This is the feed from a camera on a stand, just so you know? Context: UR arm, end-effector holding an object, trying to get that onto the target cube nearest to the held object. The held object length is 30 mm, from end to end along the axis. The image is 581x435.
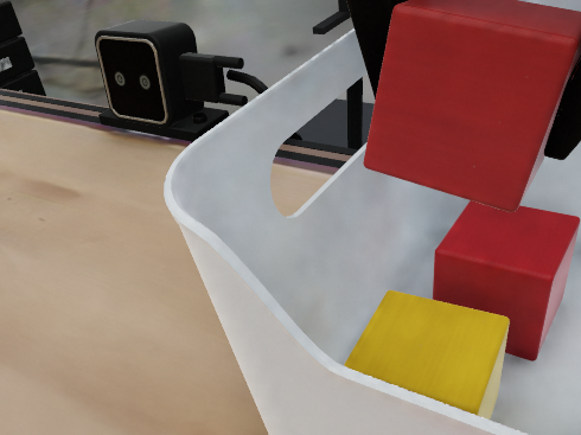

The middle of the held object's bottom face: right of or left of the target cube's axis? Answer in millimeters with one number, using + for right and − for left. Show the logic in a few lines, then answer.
Leading end at (455, 166), target cube at (427, 341)
Gap along the axis ≈ 36.2 mm
Pushed straight on, it lands at (446, 298)
Its miss has a component of 16.5 px right
Scale that way ≈ 4.41 px/mm
Offset = 16.5 / 4.41 = 3.7 mm
So: 3.7

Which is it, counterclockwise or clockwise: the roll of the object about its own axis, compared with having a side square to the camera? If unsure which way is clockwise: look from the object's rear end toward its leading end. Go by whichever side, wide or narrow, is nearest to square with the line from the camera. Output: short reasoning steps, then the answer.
Across its leading end, its midline runs from (387, 146) to (529, 187)
Square to the camera, that would run from (383, 150) to (530, 183)
So it's rolled about 10° clockwise
So: clockwise

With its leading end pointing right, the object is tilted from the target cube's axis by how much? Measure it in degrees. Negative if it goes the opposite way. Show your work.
Leading end at (455, 166)
30 mm back along its center line: (500, 9)
If it were straight, that would be at (465, 12)
The difference has a component of 35.9 px right
At about 6.02 px/mm, that's 35.9 / 6.02 = 6.0 mm
Its rear end leans asin(6.0 / 30) = 12° that way, so its leading end points left
So: -12

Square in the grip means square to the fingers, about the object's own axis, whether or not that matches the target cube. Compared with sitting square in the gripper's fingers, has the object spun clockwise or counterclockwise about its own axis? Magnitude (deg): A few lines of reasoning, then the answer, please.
Across its leading end, its midline runs from (387, 146) to (529, 187)
Square in the fingers, that would run from (386, 146) to (529, 187)
So it's rolled about 1° clockwise
So: clockwise, 1 deg

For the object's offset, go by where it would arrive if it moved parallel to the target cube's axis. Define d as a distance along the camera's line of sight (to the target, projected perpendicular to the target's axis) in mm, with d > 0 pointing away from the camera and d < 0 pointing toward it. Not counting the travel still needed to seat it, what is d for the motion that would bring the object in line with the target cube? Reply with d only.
-15.2

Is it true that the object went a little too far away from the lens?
Yes

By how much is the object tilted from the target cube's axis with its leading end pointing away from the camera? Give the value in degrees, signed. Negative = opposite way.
-7

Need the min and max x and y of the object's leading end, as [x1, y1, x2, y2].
[360, 127, 542, 216]

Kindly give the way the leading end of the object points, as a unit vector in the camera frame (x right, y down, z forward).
[-0.09, 0.81, 0.58]

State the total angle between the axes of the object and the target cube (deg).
13 deg
